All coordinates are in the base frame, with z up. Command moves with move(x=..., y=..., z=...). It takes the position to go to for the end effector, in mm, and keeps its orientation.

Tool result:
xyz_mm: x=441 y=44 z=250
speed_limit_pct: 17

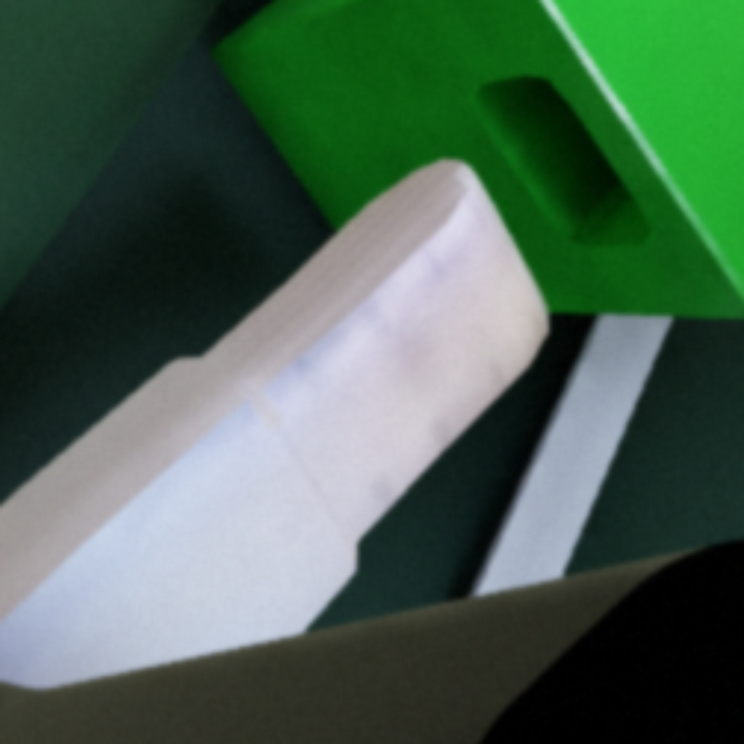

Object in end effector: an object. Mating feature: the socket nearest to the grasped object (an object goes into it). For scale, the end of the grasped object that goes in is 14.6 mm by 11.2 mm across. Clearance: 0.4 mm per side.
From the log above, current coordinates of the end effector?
x=441 y=44 z=250
